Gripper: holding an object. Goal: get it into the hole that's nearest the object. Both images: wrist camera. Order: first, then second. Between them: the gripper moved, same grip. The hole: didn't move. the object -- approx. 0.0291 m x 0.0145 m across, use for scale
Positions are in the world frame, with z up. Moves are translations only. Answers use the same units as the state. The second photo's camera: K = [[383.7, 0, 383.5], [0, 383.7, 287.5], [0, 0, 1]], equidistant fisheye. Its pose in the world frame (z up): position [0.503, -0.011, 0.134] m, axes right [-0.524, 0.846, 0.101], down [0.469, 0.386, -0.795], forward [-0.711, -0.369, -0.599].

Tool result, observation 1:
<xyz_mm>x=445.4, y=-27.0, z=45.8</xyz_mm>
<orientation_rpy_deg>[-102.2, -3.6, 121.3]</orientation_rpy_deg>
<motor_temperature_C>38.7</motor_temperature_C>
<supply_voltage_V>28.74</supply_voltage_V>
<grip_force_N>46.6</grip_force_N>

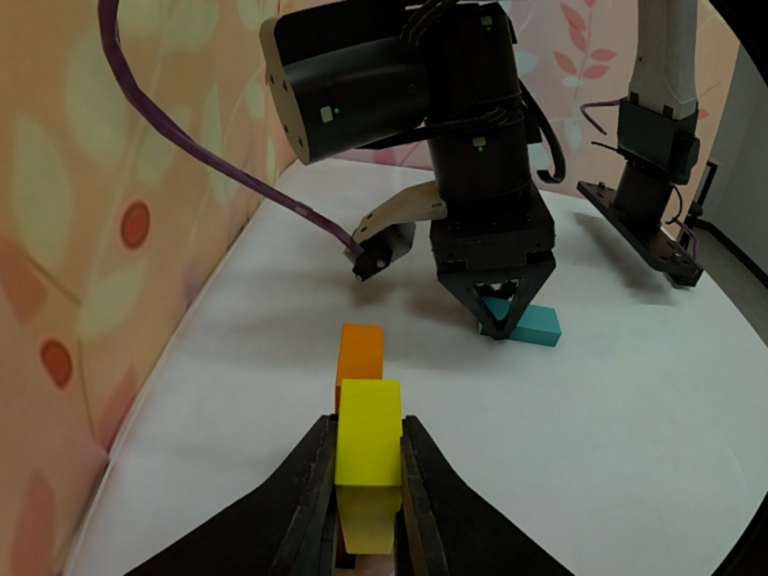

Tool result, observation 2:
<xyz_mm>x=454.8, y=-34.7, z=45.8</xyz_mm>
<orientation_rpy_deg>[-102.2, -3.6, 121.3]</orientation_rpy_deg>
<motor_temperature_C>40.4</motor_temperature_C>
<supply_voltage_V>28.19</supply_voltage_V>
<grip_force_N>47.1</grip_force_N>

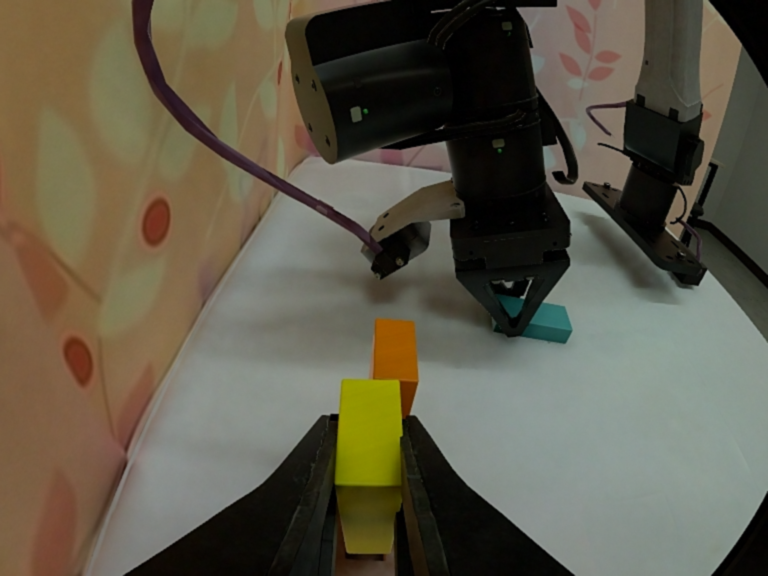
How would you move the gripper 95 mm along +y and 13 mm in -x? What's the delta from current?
x=-13.0, y=95.0, z=0.0
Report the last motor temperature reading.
40.4 C
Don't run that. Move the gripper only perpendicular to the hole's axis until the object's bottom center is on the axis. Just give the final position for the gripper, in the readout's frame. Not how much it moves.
x=452.3, y=-35.5, z=45.8
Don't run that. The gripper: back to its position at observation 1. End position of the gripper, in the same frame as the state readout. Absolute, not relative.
x=445.4, y=-27.0, z=45.8
